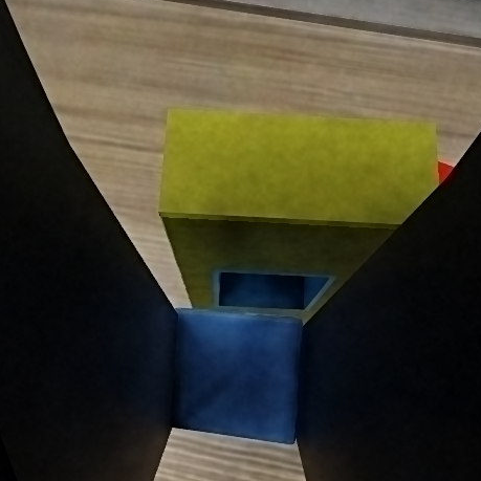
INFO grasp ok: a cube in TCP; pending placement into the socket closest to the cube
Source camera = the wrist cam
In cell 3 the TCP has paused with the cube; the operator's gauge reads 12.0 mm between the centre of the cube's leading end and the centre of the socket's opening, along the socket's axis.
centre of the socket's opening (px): [266, 293]
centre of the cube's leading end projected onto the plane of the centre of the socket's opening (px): [245, 268]
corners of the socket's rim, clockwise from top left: [215, 271], [330, 277], [305, 310], [219, 305]
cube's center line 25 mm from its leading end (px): [236, 406]
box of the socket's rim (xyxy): [215, 271, 330, 310]
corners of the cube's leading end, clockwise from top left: [169, 306], [304, 316], [299, 316], [201, 309]
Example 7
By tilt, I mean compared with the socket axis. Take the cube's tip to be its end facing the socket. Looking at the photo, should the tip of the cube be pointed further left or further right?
It should be pointed further left.
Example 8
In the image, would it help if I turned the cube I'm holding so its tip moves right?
No
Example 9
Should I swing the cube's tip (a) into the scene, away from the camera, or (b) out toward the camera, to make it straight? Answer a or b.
a
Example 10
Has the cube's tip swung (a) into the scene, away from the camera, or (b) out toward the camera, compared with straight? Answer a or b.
b
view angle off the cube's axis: 90°
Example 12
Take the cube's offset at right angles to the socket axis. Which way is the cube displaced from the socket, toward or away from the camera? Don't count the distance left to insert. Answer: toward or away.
toward
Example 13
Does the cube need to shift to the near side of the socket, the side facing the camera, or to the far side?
far
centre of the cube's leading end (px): [243, 312]
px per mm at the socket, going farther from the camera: 1.0
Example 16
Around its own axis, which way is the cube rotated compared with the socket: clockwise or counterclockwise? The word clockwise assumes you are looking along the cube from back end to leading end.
counterclockwise
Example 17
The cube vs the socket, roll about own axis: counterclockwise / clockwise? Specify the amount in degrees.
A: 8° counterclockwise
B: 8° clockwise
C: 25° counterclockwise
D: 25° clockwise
A
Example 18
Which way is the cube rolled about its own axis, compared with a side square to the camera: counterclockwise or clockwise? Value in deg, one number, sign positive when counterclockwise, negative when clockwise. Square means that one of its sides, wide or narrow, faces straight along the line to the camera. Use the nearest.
7
